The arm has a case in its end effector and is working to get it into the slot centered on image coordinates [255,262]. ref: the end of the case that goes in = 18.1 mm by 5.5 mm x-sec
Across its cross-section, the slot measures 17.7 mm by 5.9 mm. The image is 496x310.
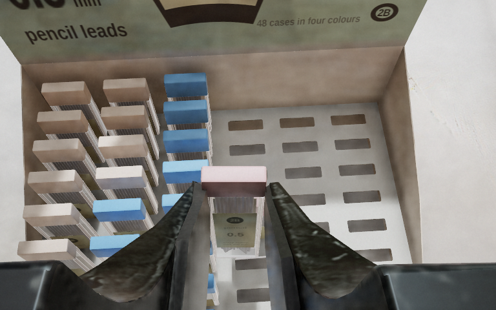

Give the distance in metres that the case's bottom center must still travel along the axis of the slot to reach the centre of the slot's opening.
Can't tell exactly from nearly end-on: probably 0.0040 to 0.0270 m. A look from the side would settle it.
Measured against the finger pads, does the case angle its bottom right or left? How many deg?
0°
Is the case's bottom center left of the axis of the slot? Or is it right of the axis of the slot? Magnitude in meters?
0.0081 m left
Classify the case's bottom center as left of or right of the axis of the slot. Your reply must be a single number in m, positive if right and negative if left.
-0.0081
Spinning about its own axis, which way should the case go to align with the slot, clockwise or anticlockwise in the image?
It should go anticlockwise.
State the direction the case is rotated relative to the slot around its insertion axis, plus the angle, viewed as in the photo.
clockwise, 3°
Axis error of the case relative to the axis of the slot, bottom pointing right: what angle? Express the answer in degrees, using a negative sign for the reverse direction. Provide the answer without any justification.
-1
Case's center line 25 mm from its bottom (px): (235, 231)
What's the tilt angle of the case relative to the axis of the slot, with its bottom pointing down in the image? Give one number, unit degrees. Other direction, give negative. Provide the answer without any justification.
1
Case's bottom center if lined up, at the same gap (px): (255, 251)
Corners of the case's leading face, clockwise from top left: (214, 245), (258, 245), (258, 258), (213, 258)
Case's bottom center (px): (236, 251)
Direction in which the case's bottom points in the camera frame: [-0.01, 0.47, 0.88]
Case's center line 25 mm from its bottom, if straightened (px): (234, 232)
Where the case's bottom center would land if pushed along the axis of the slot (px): (236, 263)
